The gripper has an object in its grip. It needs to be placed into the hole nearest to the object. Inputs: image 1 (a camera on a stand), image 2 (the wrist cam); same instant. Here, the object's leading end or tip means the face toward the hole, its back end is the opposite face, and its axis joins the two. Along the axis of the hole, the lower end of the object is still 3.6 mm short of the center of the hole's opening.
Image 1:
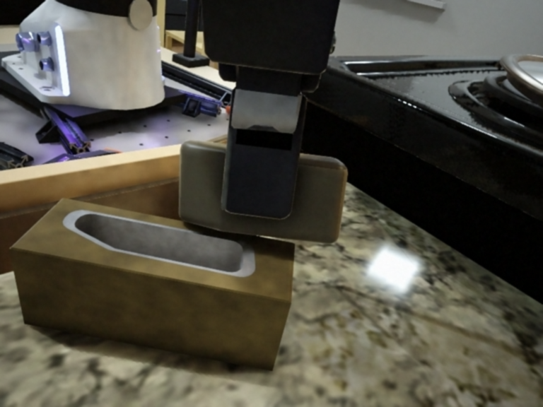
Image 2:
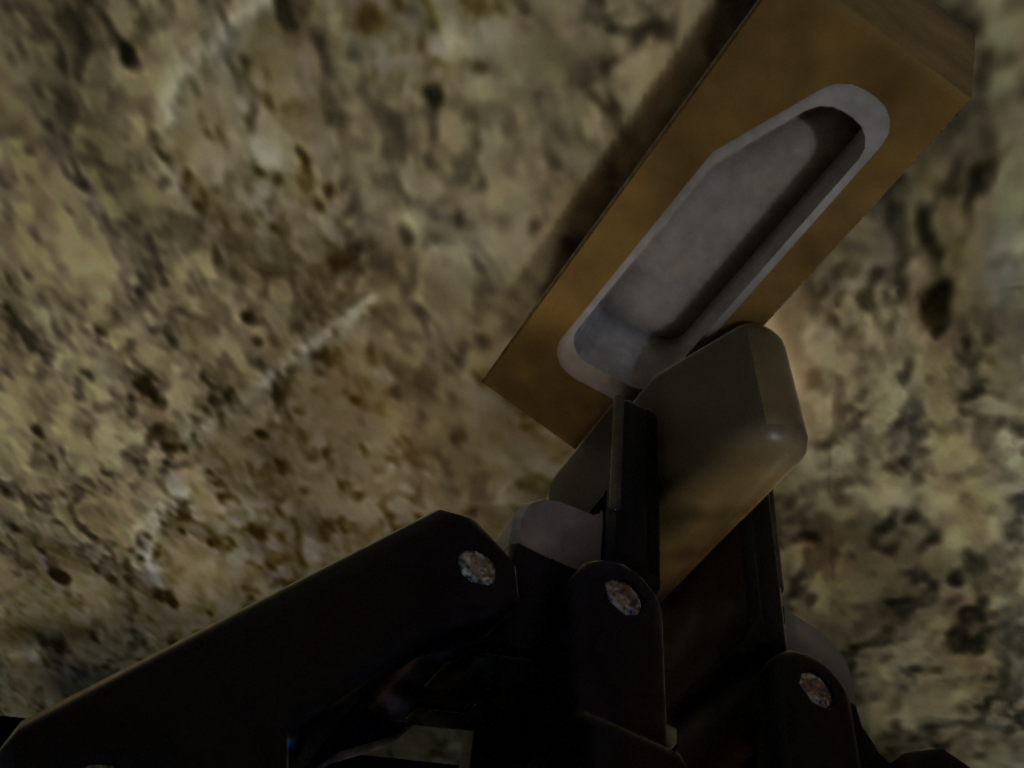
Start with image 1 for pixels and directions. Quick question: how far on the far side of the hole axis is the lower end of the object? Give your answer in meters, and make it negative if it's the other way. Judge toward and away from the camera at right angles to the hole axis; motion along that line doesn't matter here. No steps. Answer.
+0.0067
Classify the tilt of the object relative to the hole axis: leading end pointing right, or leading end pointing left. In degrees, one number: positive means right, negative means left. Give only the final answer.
+3
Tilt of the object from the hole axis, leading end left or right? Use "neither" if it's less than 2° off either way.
Right
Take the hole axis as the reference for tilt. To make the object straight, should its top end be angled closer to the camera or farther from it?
It should be angled closer to the camera.
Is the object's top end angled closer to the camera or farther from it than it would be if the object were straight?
It's angled farther from the camera.
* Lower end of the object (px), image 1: (256, 230)
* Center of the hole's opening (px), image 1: (158, 241)
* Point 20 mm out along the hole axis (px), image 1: (160, 188)
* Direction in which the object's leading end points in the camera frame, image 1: [-0.10, 0.95, 0.29]
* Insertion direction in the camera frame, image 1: [-0.17, 0.84, 0.52]
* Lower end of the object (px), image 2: (648, 435)
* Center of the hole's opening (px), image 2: (705, 251)
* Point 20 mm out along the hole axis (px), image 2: (675, 314)
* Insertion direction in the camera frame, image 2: [0.33, -0.50, 0.80]
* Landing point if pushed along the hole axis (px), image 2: (653, 423)
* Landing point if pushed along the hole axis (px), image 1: (254, 239)
